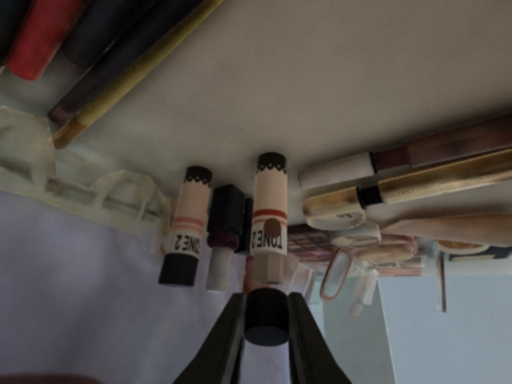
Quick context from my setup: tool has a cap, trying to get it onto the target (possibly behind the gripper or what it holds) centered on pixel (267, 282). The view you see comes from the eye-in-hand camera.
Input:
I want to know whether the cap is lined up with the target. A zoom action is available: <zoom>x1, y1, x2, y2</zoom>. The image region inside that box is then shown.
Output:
<zoom>210, 260, 310, 360</zoom>
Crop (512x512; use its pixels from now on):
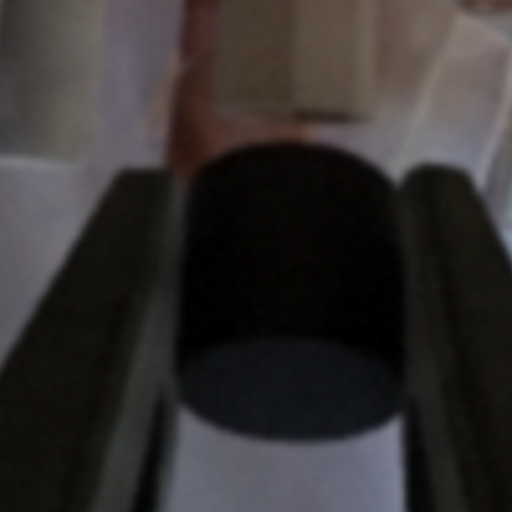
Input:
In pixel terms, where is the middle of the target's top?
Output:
[293, 116]
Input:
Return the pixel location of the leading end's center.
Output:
[292, 198]
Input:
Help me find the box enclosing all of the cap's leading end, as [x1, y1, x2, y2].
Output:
[182, 135, 402, 255]
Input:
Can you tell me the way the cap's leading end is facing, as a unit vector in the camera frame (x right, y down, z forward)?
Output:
[0.05, -0.58, 0.81]
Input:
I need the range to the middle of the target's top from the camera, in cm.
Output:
12.0 cm
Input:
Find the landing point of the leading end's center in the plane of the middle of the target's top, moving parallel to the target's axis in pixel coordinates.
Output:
[295, 113]
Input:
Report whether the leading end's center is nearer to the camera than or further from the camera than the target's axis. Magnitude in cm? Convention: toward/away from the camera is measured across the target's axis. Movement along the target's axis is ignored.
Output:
Unclear from this view: probably between 1.10 cm nearer and 0.60 cm further. A closer look or another angle would help.
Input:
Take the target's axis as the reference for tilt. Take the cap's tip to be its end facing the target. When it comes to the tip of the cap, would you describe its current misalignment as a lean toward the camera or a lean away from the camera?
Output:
Away
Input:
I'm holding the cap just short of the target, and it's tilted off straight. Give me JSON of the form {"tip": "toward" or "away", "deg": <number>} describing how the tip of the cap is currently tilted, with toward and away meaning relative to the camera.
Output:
{"tip": "away", "deg": 27}
